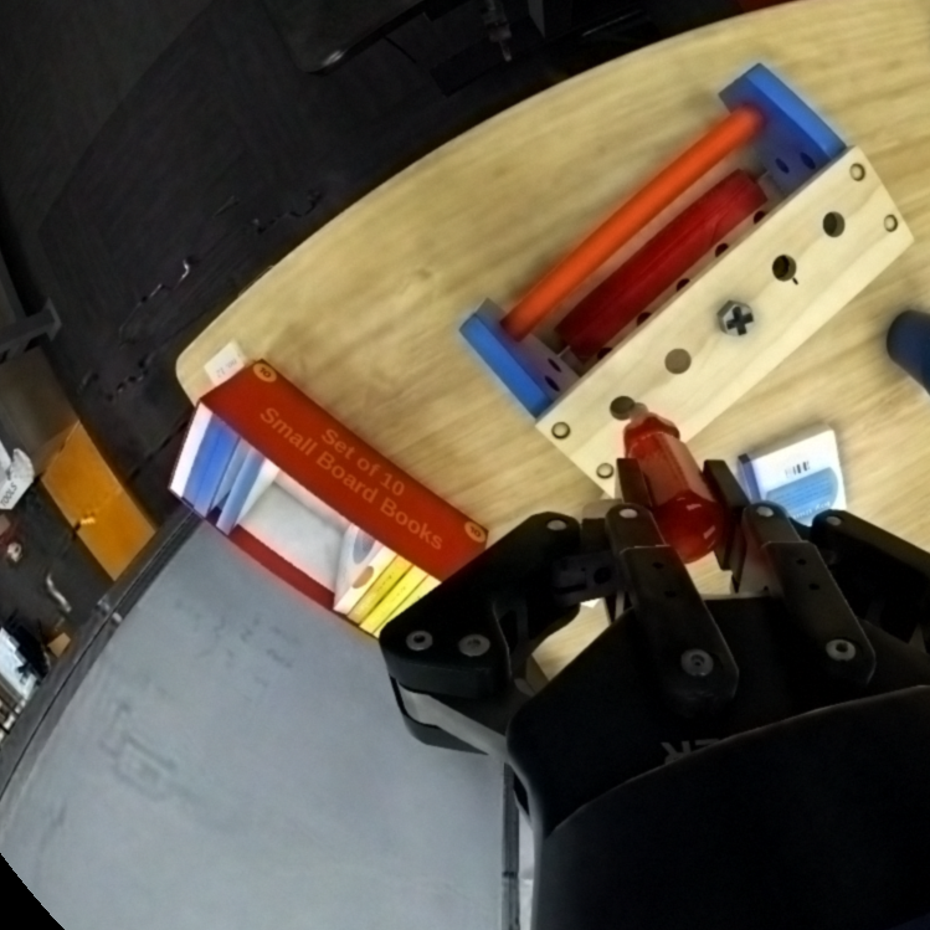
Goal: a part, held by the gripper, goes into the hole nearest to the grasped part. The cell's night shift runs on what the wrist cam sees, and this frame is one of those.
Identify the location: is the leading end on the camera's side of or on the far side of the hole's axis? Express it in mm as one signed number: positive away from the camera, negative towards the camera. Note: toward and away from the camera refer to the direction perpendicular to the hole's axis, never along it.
-6.4

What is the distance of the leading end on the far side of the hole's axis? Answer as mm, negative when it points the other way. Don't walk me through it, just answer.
-6.4

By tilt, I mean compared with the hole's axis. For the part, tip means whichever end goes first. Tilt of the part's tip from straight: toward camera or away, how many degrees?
Away, 6.2°

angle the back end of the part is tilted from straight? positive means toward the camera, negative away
+6.2°

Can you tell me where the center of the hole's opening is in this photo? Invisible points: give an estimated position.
[623, 408]

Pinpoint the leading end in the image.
[635, 405]

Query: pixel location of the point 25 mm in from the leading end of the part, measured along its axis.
[641, 420]

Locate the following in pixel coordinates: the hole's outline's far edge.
[626, 419]

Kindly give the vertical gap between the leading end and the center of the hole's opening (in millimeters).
16.3 mm

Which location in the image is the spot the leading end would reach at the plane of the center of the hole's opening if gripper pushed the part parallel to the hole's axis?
[631, 394]

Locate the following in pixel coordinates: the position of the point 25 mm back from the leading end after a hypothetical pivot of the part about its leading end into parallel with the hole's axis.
[642, 425]
